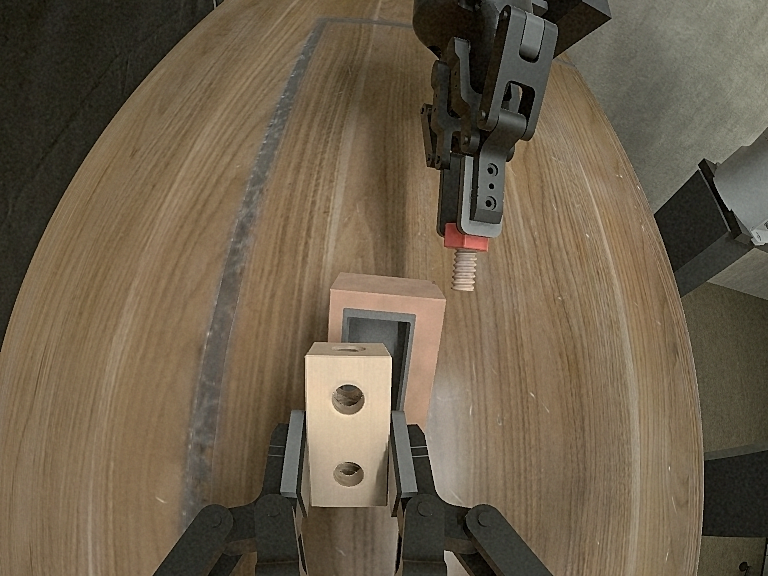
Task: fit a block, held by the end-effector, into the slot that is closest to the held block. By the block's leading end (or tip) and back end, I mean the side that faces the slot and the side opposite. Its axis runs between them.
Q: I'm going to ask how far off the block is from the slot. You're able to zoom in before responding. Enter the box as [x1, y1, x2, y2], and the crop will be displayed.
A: [200, 250, 490, 540]
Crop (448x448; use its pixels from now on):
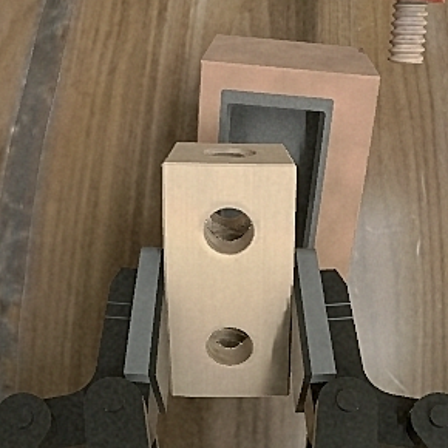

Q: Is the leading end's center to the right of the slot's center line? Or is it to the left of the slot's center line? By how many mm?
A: left, 10.0 mm

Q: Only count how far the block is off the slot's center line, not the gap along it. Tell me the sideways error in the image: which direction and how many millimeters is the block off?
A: Left, 10.0 mm

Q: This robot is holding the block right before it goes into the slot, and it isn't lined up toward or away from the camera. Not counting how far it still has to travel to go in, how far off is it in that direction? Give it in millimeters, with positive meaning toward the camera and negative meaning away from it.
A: -2.6 mm

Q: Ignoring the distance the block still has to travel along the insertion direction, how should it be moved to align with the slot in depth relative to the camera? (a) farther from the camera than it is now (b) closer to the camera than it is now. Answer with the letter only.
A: b

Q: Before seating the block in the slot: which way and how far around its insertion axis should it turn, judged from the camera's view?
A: clockwise 3°

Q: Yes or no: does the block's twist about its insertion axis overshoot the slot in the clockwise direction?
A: No

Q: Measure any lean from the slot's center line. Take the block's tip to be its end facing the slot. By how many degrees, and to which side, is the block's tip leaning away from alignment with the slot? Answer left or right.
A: 4 degrees, left

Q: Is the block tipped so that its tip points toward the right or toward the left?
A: Its tip points toward the left.

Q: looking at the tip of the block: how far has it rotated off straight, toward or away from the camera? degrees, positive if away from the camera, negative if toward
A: +14°

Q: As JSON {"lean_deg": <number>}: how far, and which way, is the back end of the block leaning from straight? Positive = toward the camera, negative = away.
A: {"lean_deg": 14}
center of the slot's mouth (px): (268, 196)
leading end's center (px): (229, 249)
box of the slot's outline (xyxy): [217, 102, 325, 275]
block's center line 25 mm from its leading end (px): (228, 284)
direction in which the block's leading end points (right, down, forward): [-0.10, 0.00, 1.00]
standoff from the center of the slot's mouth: 30.2 mm
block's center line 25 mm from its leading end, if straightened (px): (219, 304)
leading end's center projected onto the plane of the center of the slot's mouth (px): (237, 199)
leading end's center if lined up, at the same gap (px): (265, 246)
